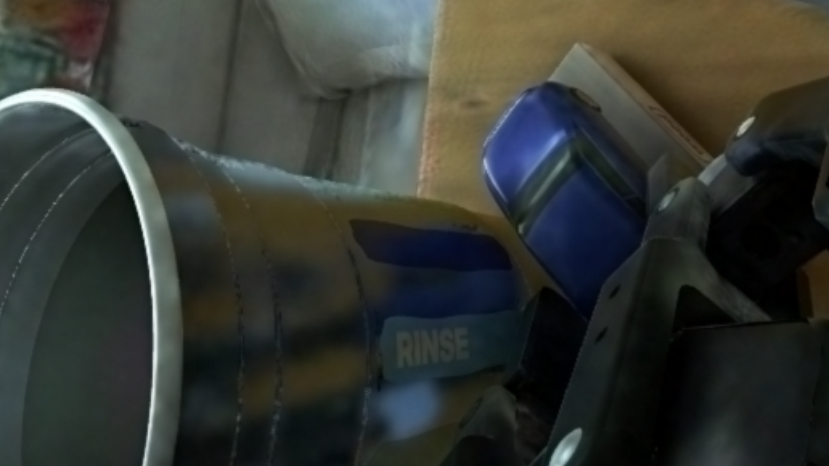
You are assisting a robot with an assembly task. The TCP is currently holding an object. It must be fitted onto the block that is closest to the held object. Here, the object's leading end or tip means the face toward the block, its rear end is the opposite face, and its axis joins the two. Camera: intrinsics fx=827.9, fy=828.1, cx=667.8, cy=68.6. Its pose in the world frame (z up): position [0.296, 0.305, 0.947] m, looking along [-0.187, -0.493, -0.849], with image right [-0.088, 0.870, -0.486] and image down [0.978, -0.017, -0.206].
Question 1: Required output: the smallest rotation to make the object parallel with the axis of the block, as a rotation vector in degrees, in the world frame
[0, -1, 0]
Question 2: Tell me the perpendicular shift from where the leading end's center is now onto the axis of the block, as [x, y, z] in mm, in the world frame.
[-10.0, 2.2, 0.0]
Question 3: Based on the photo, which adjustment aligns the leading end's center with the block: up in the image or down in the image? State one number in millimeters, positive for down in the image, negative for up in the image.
-10.1
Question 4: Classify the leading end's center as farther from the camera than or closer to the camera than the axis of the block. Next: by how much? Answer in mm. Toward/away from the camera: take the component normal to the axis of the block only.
1.5 mm farther
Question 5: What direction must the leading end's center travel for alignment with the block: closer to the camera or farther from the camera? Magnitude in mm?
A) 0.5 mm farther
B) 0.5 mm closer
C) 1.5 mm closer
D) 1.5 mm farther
C
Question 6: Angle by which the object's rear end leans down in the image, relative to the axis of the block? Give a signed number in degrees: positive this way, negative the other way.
1
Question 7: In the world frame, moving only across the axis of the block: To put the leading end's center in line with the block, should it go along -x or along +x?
-x
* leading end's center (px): (608, 208)
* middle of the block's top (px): (636, 169)
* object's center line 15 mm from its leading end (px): (571, 205)
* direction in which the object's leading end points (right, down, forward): [0.48, 0.19, 0.86]
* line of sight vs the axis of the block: 32°
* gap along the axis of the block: 7.1 mm
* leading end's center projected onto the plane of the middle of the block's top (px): (624, 210)
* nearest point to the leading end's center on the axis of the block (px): (620, 166)
